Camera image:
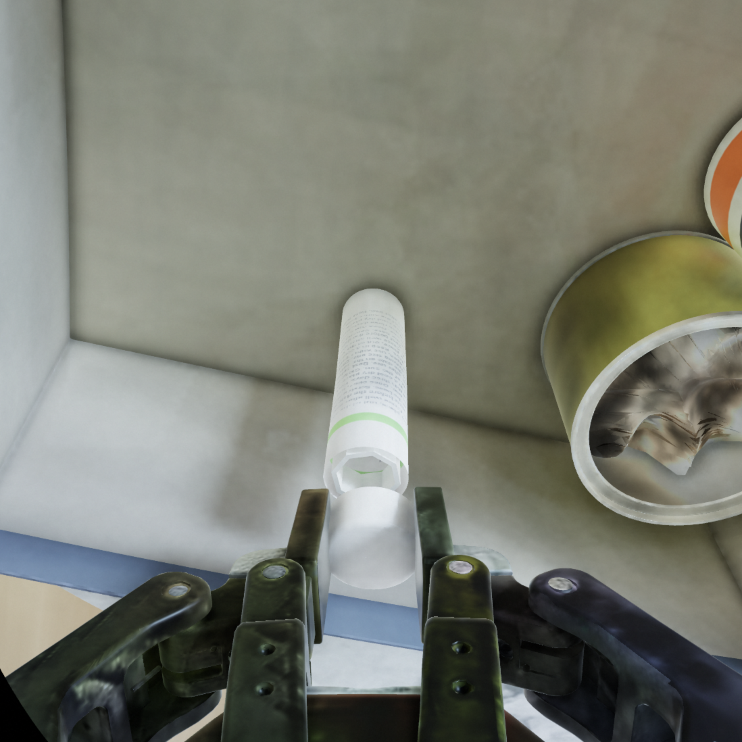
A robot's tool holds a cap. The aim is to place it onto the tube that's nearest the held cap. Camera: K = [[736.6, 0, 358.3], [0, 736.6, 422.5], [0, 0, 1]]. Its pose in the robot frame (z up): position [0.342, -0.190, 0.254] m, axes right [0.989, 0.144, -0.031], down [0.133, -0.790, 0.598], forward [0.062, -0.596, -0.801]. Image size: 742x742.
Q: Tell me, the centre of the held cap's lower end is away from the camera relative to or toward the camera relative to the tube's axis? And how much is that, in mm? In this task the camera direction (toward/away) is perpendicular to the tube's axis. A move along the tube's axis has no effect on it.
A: away, 1.8 mm
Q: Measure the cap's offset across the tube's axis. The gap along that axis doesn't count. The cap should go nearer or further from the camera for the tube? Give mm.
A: Nearer, 1.8 mm.
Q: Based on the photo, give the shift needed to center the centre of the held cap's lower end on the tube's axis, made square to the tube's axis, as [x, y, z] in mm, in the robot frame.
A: [-2.5, 1.5, 0.0]
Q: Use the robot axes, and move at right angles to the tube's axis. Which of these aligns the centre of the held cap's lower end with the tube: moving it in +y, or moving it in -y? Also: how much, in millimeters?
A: +y, 1.5 mm
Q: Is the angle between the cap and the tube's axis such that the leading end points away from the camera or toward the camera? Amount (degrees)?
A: away, 5 deg
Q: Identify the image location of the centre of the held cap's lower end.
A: (372, 522)
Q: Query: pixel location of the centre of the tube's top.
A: (365, 478)
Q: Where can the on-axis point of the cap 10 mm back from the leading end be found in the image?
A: (371, 547)
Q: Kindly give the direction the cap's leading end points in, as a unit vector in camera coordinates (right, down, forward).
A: [0.04, -0.53, 0.85]
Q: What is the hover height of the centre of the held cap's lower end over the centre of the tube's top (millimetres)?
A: 15.3 mm
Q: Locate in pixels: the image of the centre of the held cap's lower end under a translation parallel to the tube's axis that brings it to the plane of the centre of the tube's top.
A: (373, 483)
